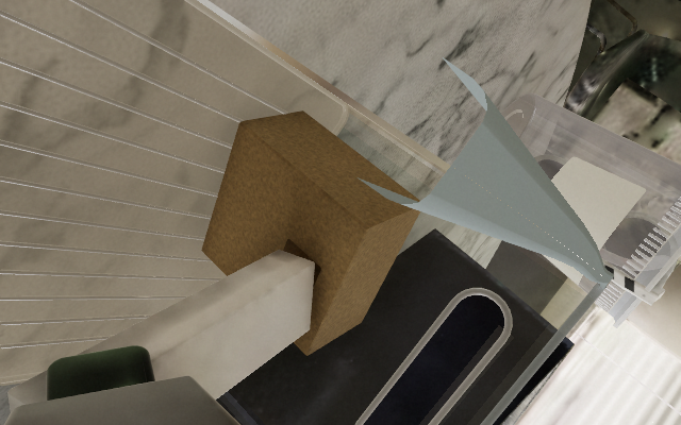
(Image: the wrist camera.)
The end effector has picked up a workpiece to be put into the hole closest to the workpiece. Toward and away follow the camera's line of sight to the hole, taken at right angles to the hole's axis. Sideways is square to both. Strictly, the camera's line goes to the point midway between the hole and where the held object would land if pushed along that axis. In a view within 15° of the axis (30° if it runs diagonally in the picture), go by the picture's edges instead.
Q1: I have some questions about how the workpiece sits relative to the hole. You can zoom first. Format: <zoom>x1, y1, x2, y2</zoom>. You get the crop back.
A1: <zoom>60, 45, 440, 425</zoom>
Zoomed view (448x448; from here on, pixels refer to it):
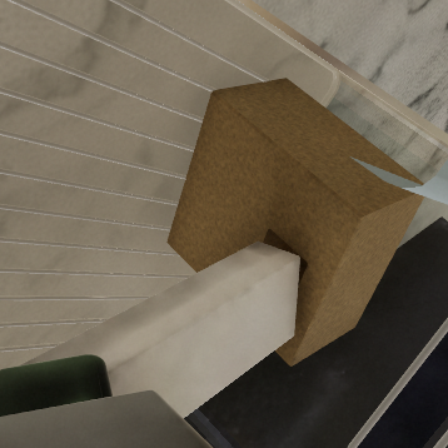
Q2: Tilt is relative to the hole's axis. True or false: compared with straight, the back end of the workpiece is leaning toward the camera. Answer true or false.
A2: true
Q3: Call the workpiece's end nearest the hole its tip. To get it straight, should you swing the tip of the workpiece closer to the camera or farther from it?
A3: closer
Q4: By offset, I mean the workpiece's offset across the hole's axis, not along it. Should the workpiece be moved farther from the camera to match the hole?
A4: Yes
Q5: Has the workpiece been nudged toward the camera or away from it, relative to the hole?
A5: Toward it
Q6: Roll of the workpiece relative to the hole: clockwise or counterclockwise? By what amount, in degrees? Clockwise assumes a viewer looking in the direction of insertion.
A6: Counterclockwise, 19.7 degrees
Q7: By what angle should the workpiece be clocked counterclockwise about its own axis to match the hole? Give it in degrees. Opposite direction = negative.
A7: -19.7
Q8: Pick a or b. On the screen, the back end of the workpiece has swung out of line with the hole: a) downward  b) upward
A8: a
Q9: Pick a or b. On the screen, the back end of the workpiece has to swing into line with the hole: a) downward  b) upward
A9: b
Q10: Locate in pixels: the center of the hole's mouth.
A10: [273, 279]
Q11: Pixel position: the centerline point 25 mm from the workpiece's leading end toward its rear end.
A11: [221, 323]
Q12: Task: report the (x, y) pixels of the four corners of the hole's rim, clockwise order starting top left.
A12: [268, 227], [308, 263], [278, 329], [242, 294]
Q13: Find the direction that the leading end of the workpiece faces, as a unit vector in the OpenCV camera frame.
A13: [0.52, -0.27, 0.81]
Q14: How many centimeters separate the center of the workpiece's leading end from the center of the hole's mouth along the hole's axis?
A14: 0.28 cm
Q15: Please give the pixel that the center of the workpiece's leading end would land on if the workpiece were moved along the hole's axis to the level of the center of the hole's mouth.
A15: [283, 285]
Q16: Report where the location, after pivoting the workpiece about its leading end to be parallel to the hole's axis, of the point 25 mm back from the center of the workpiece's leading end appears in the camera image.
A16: [212, 319]
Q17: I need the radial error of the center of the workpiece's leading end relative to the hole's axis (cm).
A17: 0.38 cm
